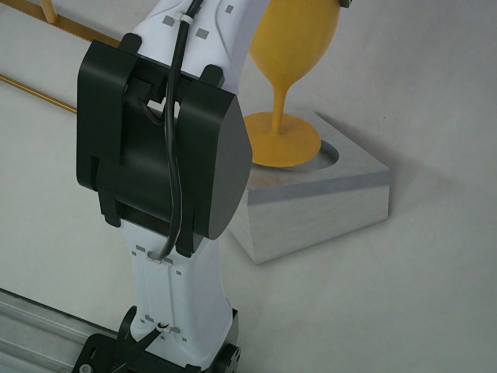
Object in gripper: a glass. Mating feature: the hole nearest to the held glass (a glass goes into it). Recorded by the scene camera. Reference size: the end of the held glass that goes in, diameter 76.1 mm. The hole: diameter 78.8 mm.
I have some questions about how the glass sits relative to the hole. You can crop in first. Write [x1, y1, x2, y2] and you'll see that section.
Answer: [160, 0, 420, 260]
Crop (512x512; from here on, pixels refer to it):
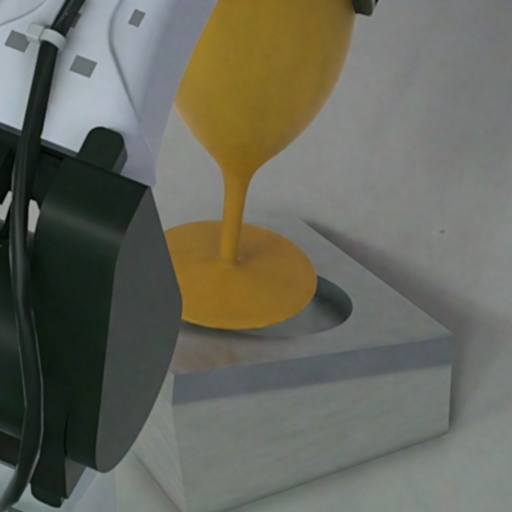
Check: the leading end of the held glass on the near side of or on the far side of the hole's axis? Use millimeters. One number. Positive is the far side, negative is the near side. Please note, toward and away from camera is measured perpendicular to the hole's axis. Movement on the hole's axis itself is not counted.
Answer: -6.0
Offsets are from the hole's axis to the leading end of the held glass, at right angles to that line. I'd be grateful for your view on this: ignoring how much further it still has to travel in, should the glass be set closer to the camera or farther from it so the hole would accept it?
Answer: farther
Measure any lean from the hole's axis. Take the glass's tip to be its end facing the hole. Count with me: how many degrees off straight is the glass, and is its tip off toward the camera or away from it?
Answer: 13 degrees, away from the camera.
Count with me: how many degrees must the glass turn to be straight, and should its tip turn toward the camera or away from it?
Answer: 13 degrees, toward the camera.
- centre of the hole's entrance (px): (260, 297)
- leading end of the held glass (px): (226, 275)
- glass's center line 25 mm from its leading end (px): (231, 227)
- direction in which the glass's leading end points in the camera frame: [-0.07, 0.79, 0.61]
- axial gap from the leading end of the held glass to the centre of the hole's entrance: 10.9 mm
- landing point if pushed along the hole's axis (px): (223, 299)
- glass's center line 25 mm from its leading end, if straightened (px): (232, 220)
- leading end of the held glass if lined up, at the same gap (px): (263, 274)
